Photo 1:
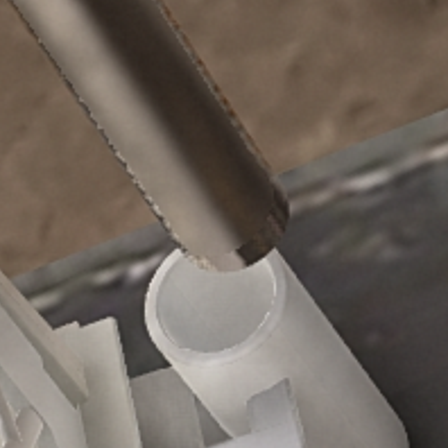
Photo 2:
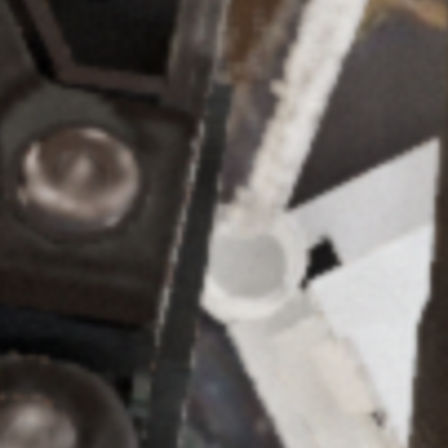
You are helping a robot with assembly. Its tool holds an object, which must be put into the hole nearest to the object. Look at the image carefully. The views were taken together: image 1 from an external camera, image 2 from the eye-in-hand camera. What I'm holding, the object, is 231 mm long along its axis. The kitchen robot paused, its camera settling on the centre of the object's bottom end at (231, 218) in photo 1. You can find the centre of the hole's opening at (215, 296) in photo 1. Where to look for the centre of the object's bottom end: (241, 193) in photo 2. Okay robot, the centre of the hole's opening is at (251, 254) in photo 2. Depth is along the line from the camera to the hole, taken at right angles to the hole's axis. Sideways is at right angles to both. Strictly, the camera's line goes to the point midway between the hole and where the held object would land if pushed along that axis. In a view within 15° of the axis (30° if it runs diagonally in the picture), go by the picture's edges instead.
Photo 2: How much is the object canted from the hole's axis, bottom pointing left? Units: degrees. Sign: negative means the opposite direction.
0
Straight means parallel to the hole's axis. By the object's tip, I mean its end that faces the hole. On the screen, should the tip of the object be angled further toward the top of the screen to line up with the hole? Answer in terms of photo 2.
Yes
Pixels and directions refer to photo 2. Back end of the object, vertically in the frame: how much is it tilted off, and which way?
2°, up
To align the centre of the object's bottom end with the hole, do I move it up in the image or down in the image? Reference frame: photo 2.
Down
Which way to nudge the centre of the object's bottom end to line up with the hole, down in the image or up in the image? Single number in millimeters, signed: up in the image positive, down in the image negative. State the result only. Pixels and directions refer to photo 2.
-9
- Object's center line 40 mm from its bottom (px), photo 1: (131, 69)
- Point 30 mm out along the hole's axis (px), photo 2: (258, 239)
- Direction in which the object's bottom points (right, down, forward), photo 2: [-0.02, 0.19, 0.98]
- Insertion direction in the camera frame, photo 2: [-0.01, 0.16, 0.99]
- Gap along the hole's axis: 19 mm
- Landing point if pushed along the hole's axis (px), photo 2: (238, 206)
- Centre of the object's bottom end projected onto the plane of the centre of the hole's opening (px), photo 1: (280, 285)
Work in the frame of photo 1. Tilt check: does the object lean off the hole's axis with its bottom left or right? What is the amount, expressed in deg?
Left, 1°
